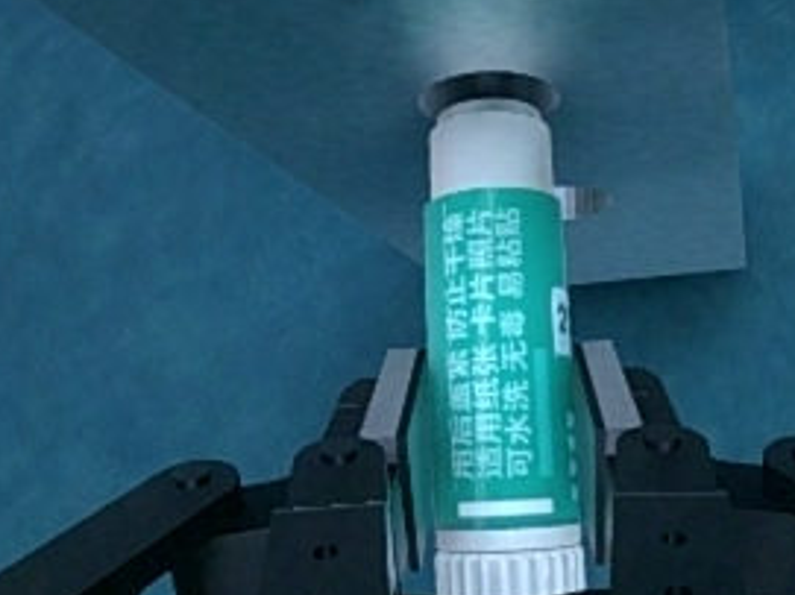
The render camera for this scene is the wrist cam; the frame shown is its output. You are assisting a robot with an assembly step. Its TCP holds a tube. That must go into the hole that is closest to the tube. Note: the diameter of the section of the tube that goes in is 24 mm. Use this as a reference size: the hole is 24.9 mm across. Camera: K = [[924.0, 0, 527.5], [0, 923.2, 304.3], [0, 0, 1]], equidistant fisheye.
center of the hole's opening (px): [488, 102]
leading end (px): [489, 118]
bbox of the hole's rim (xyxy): [418, 70, 559, 129]
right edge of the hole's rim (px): [558, 100]
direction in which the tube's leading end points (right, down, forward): [-0.05, -0.98, 0.19]
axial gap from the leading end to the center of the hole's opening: 1.5 mm
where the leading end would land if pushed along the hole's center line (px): [488, 111]
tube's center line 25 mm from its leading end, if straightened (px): [493, 252]
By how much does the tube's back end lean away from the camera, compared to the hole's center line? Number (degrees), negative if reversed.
1
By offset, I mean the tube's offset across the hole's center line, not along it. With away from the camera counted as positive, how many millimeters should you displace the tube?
-4.0 mm
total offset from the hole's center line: 4.0 mm
